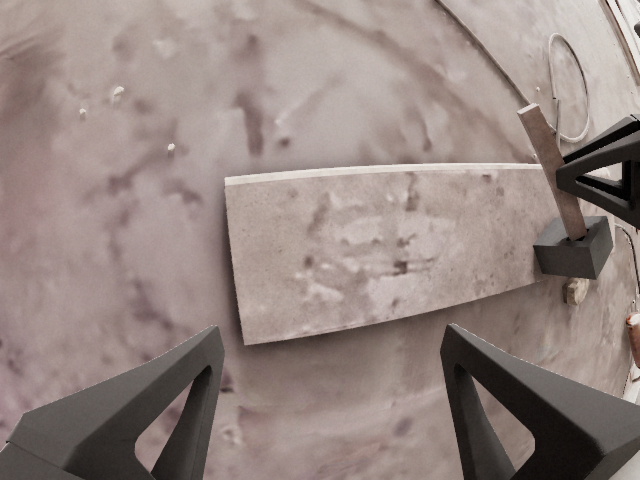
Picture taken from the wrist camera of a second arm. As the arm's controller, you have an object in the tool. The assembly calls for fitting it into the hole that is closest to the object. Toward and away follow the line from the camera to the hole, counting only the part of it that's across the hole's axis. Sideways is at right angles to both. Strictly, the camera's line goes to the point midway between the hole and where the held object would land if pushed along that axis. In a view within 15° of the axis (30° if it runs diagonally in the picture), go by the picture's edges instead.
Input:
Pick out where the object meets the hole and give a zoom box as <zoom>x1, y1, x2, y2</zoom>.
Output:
<zoom>520, 170, 620, 270</zoom>
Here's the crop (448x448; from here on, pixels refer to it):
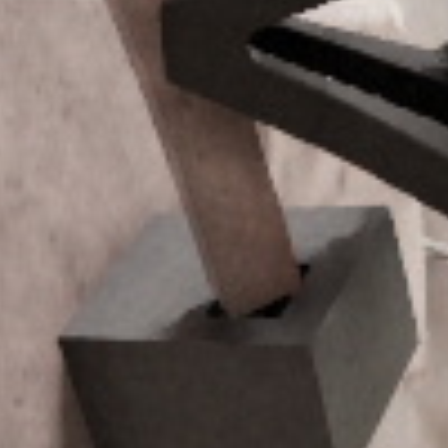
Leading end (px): [255, 286]
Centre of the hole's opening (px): [258, 289]
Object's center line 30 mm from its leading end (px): [209, 140]
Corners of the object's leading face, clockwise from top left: [207, 283], [278, 251], [305, 289], [231, 323]
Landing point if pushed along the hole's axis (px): [258, 295]
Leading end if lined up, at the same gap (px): [256, 280]
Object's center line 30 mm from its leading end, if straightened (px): [209, 138]
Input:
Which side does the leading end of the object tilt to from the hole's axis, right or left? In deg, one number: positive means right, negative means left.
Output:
1
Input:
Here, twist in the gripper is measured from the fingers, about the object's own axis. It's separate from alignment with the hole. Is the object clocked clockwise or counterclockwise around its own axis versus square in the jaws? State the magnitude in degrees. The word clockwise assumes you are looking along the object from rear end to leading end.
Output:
Counterclockwise, 15°
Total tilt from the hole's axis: 1°
